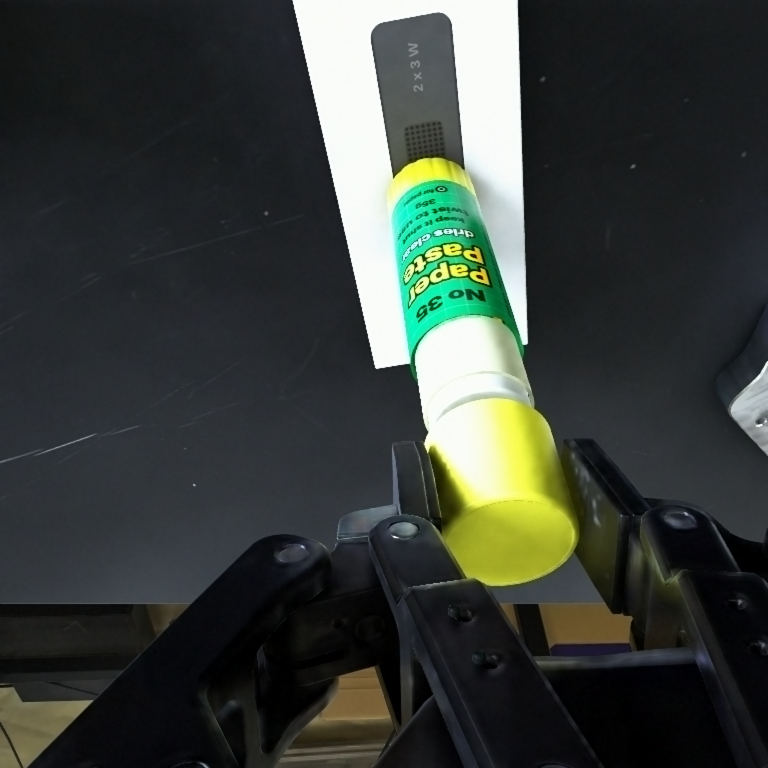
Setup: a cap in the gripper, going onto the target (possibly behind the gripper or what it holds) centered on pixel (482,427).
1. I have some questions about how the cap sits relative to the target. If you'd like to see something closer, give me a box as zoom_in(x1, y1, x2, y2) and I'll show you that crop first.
zoom_in(340, 350, 570, 580)
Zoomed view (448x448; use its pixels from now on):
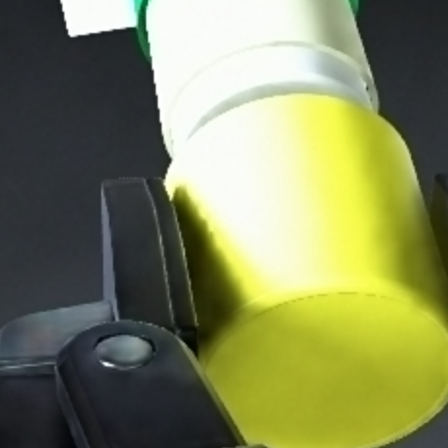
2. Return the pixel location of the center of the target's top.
(277, 150)
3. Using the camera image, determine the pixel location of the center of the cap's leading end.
(287, 188)
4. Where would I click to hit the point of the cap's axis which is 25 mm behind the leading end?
(321, 349)
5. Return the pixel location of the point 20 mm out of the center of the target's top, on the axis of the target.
(306, 279)
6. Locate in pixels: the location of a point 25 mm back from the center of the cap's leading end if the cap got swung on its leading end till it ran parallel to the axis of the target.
(326, 358)
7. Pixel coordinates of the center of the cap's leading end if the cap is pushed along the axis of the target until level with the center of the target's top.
(282, 165)
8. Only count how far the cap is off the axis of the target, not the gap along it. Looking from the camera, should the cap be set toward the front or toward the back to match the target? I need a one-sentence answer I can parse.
It should be set toward the front.
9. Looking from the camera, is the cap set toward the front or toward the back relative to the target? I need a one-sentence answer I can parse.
It is set toward the back.
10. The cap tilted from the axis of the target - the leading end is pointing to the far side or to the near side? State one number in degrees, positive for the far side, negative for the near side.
4
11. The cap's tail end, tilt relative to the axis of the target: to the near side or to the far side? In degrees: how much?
near side, 4 degrees
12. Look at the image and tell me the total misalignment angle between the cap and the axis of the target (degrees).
4 degrees
